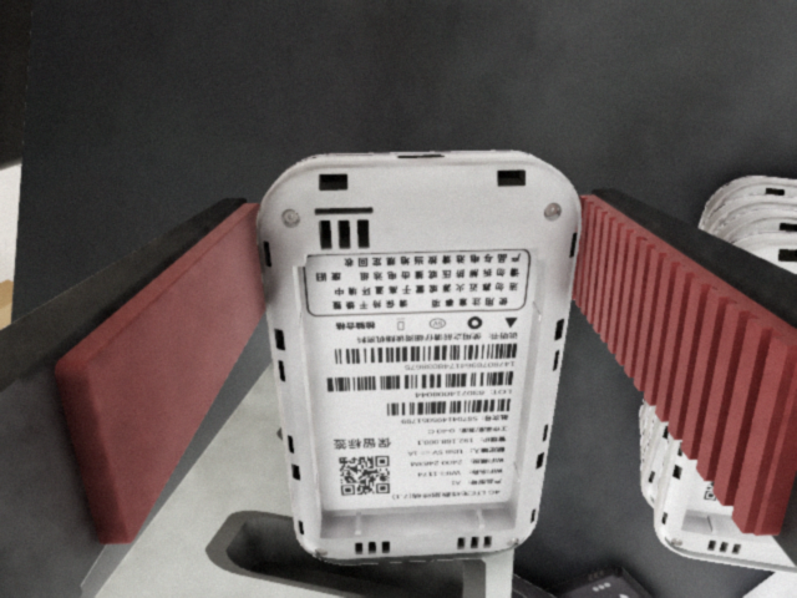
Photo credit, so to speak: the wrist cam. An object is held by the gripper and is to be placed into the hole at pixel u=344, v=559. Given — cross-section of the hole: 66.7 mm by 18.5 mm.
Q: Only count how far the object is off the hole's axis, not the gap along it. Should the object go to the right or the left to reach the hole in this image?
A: The left
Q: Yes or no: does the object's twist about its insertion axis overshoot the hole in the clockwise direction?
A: No
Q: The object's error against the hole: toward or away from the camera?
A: Away
